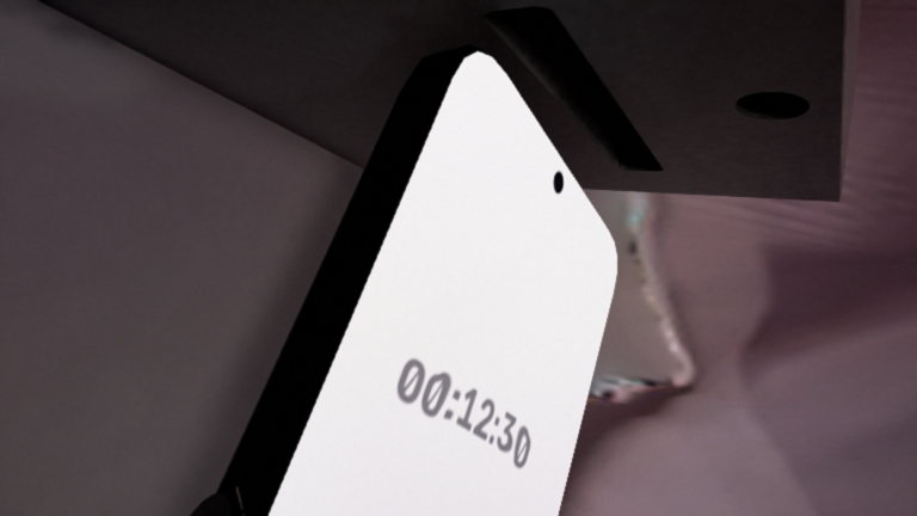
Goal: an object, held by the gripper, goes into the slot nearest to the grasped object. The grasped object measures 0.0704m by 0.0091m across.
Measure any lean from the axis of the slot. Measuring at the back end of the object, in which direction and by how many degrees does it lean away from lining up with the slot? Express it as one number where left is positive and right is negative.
+5.5°
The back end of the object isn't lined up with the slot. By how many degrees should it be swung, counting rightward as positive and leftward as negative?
+5.5°
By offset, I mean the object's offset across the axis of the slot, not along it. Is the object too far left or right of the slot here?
left
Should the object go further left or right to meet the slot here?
right
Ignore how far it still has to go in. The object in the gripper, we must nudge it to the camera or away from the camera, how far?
Away from the camera, 1 mm.
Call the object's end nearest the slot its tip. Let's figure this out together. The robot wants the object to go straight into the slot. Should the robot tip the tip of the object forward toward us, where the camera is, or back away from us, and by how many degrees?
Forward toward us, 16.5 degrees.
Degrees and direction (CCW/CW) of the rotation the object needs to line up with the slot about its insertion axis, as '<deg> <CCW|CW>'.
6.0 CW
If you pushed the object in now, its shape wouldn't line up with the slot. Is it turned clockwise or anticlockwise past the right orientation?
It's turned anticlockwise past it.
